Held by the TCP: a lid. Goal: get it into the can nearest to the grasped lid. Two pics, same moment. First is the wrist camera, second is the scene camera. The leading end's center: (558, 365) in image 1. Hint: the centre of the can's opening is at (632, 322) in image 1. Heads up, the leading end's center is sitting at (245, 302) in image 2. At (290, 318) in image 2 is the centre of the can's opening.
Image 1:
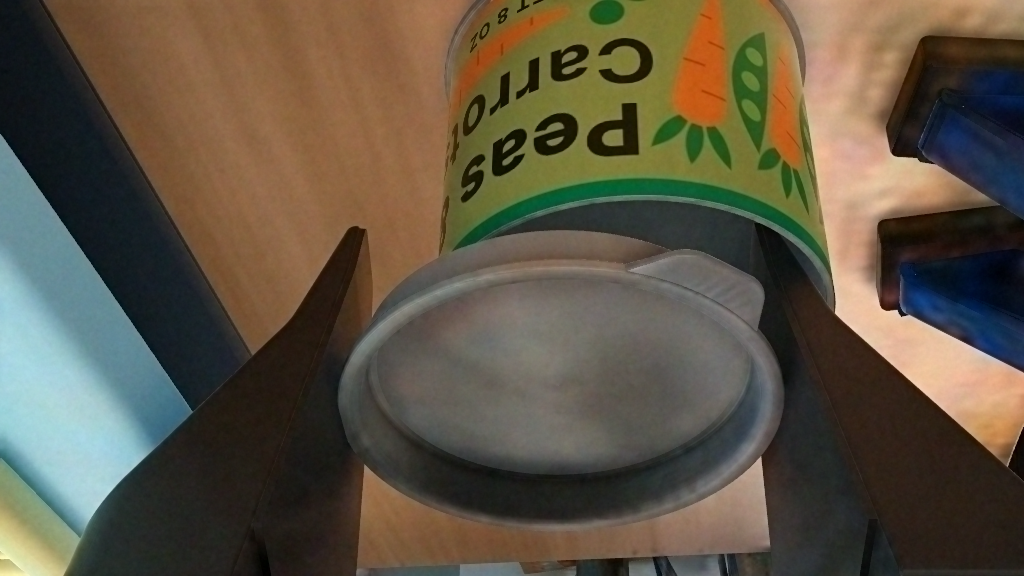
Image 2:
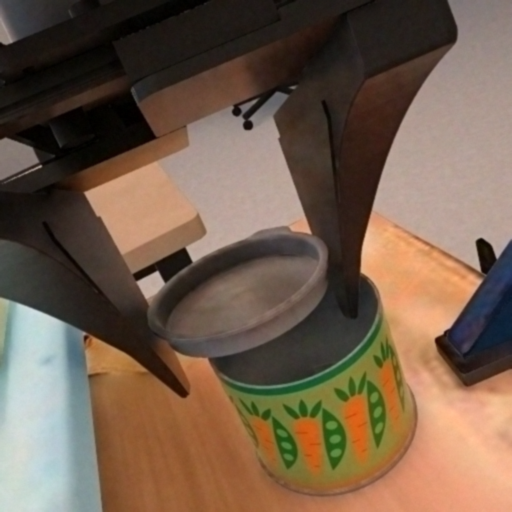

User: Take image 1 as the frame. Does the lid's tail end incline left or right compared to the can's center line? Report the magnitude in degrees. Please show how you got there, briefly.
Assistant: Leading end at (558, 365)
10 mm back along its center line: (559, 419)
If it were straight, that would be at (558, 423)
The difference has a component of 1.6 px right
At about 6.81 px/mm, that's 1.6 / 6.81 = 0.2 mm
Its tail end leans asin(0.2 / 10) = 1° that way, so its leading end points left
Final answer: Right, 1°

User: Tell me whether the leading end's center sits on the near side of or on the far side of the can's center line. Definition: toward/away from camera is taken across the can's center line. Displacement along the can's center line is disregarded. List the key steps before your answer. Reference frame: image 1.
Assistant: Image 1: leading end at (558, 365), can at (632, 322)
Image 2: leading end at (245, 302), can at (290, 318)
Let g be the gap along the axis, d the offset away from image 1's camera, and s the offset to the right in image 1
s ≈ -11.5 mm
In image 1 it looks 6.0 mm out along the axis: 0.83 g + 0.56 d + 0.02 s = 6.0
In image 2 it looks 11.1 mm out along the axis: 0.8 g - 0.59 d + 0.06 s = 11.1
Solving: g = 11.0 mm, d = -5.1 mm
Final answer: Near side

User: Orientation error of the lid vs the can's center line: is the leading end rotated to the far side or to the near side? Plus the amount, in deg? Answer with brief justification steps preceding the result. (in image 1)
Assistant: Leading end at (558, 365)
10 mm back along its center line: (559, 419)
If it were straight, that would be at (558, 423)
The difference has a component of 3.5 px to the near side
At about 3.37 px/mm, that's 3.5 / 3.37 = 1.0 mm
Its tail end leans asin(1.0 / 10) = 6° that way, so its leading end points to the far side
Final answer: Far side, 6°
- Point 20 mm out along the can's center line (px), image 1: (636, 433)
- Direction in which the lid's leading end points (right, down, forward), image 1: [0.01, -0.75, 0.66]
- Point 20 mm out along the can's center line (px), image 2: (271, 273)
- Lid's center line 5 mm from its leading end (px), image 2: (240, 290)
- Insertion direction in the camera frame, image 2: [0.34, 0.80, 0.49]
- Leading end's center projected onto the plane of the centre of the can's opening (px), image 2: (256, 325)
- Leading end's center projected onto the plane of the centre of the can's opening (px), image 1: (559, 305)
